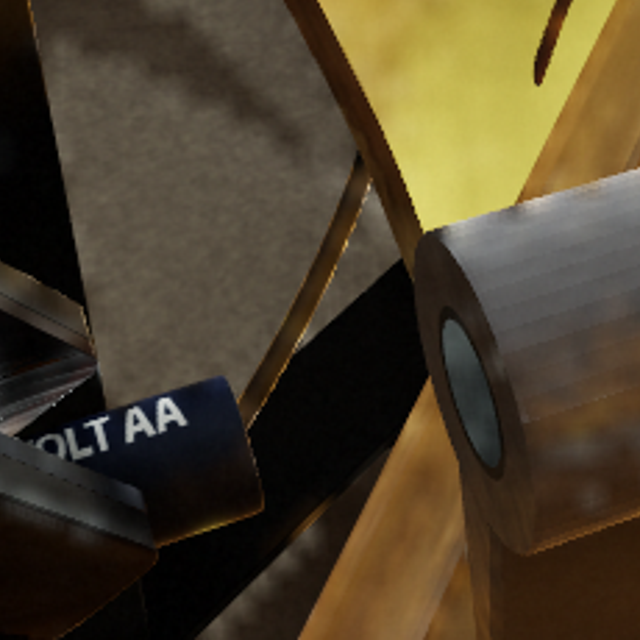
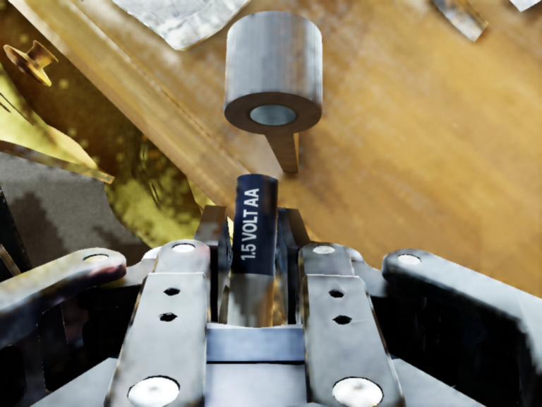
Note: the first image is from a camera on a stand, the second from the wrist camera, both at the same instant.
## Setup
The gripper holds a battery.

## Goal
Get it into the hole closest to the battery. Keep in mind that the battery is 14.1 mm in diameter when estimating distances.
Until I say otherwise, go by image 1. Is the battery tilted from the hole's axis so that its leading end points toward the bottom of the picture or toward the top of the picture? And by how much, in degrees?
0.3° up
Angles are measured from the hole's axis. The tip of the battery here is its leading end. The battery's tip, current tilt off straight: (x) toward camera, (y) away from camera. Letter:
x
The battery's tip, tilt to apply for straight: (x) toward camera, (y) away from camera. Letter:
y
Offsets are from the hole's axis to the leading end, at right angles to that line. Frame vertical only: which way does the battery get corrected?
Toward the bottom
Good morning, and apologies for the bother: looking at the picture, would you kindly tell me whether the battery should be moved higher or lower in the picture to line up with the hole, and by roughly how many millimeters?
Lower, by 2.3 mm
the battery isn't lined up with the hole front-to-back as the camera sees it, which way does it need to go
forward, toward the camera
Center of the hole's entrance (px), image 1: (470, 393)
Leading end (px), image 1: (246, 441)
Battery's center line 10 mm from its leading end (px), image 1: (147, 473)
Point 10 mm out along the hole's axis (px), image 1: (376, 423)
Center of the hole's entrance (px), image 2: (272, 115)
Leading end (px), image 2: (257, 179)
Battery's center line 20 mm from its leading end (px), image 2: (254, 238)
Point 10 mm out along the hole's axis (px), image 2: (272, 142)
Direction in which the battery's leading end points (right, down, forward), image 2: [0.05, -0.97, 0.23]
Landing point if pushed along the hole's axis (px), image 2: (259, 118)
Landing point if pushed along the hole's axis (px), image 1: (453, 374)
